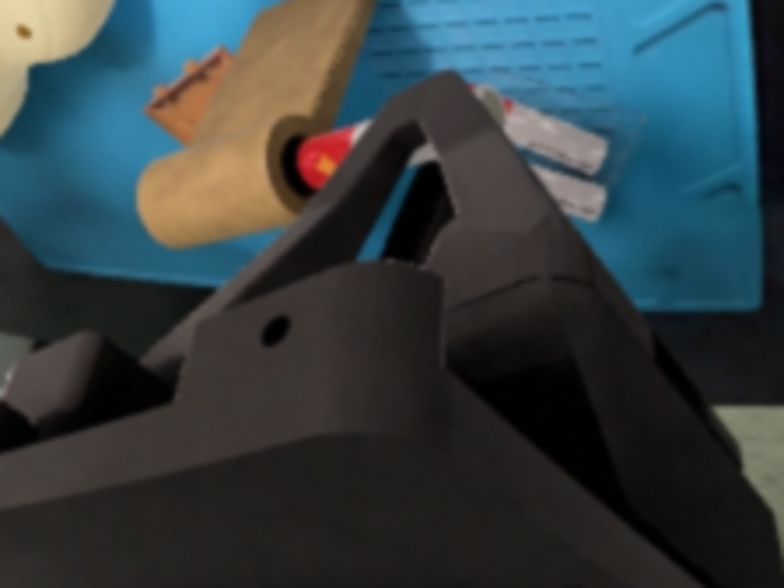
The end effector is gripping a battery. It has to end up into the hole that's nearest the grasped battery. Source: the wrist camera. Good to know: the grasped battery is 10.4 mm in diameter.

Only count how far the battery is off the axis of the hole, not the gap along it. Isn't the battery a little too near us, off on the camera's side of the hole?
No
